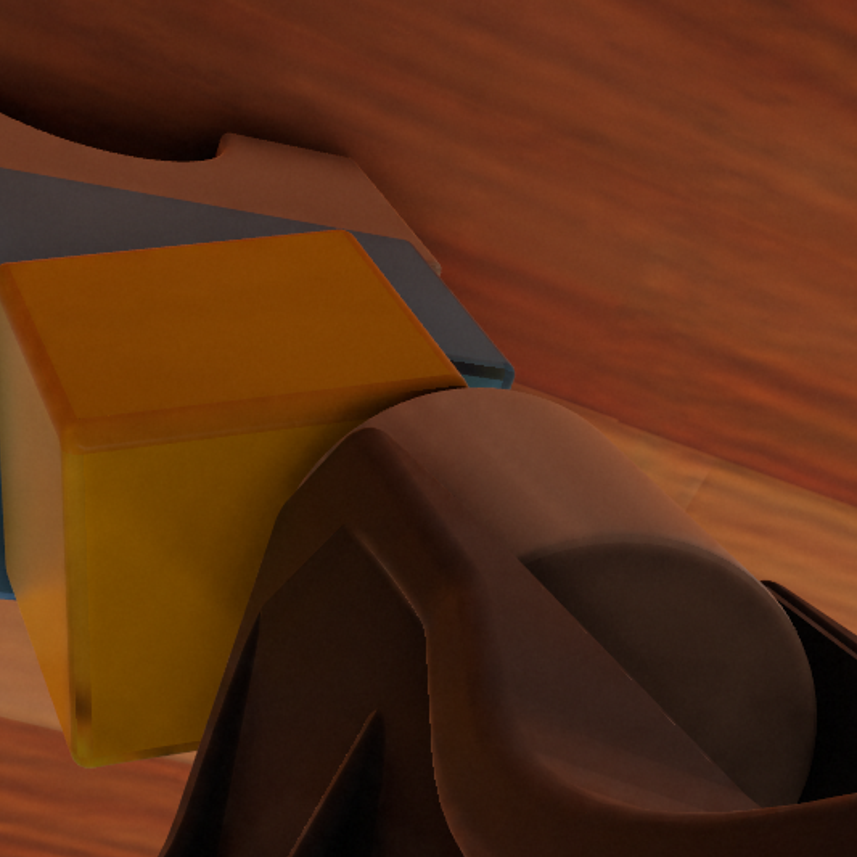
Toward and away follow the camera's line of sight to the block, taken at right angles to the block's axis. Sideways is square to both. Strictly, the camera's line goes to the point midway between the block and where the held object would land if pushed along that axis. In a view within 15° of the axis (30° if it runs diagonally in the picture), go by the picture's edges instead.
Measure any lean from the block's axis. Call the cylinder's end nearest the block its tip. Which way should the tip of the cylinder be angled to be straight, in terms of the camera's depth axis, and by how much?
Toward the camera, 11.6°

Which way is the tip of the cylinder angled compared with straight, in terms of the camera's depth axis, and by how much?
Away from the camera, 11.6°

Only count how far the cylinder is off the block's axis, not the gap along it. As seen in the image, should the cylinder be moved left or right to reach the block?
Left
